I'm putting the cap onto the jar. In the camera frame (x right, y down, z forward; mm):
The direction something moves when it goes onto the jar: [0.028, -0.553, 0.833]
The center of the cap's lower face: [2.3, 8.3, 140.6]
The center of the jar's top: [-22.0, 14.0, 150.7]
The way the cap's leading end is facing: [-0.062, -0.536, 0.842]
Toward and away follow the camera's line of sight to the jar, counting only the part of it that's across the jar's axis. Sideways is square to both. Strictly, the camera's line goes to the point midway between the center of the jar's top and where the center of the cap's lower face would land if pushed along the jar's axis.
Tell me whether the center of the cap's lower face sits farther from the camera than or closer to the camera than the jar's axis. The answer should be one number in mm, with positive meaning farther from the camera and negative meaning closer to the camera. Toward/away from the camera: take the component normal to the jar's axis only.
-14

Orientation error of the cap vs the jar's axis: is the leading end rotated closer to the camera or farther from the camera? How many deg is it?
farther, 2°

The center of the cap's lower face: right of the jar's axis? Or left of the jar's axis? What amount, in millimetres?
right, 23 mm

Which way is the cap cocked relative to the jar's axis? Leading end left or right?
left
